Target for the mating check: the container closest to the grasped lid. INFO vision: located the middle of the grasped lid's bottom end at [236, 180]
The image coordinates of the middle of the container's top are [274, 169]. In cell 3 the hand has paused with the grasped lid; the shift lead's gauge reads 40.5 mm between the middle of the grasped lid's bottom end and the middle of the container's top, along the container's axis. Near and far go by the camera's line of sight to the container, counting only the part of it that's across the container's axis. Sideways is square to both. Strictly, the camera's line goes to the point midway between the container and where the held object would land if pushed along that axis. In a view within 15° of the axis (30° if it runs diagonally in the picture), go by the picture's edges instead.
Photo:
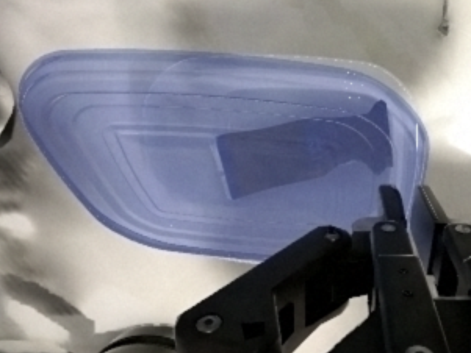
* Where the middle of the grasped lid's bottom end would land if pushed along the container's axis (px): [266, 165]
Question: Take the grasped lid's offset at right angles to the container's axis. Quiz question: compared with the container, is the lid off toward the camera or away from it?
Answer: Away from it
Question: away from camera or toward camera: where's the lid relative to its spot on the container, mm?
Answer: away from camera, 3.4 mm
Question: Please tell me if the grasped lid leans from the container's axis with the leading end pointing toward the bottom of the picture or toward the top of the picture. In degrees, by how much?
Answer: Up, 32 deg
